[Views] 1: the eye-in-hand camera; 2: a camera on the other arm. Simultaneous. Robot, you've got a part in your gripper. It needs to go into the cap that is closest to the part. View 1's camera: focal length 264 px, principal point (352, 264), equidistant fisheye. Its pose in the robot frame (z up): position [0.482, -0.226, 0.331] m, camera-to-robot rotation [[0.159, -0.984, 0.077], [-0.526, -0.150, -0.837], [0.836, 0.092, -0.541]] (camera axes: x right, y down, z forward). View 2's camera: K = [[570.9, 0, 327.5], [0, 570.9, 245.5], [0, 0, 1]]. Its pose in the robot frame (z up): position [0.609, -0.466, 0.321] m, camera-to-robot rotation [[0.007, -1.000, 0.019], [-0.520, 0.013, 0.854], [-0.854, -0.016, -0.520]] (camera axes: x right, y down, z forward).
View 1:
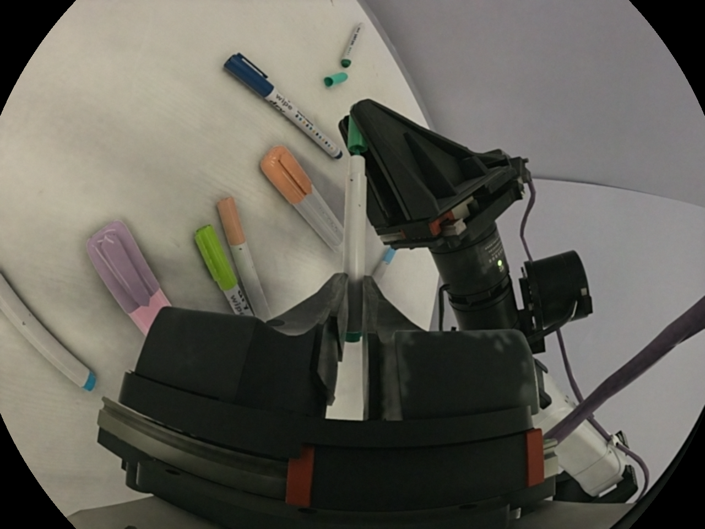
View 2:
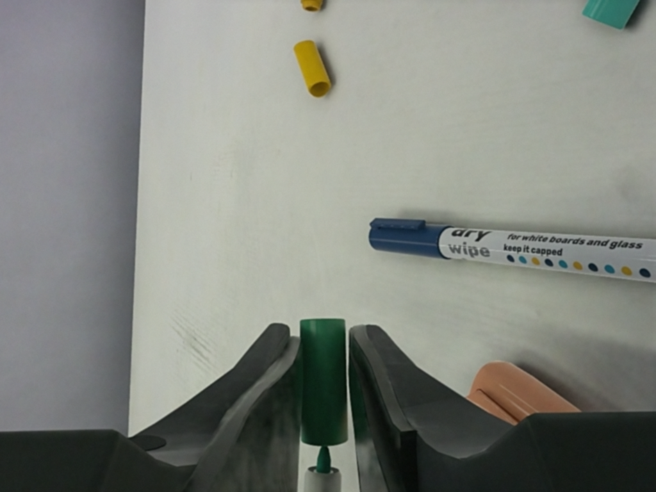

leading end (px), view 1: (357, 149)
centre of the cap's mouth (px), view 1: (357, 148)
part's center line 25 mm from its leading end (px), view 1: (356, 187)
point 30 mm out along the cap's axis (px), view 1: (355, 195)
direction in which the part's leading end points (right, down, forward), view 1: [0.03, -1.00, 0.06]
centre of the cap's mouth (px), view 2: (324, 442)
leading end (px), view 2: (324, 444)
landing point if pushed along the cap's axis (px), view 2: (324, 441)
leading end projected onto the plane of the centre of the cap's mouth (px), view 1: (357, 148)
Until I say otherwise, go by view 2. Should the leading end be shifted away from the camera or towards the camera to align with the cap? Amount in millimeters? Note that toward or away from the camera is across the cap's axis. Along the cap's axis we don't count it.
0.2 mm towards
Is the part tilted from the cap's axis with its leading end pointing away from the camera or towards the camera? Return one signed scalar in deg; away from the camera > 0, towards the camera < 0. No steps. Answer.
-1
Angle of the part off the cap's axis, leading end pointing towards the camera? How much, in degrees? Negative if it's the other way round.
1
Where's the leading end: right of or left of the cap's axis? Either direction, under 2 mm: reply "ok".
ok
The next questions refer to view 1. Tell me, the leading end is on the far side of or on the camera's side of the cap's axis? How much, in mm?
0.1 mm to the camera's side
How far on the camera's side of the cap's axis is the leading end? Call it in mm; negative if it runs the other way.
0.1
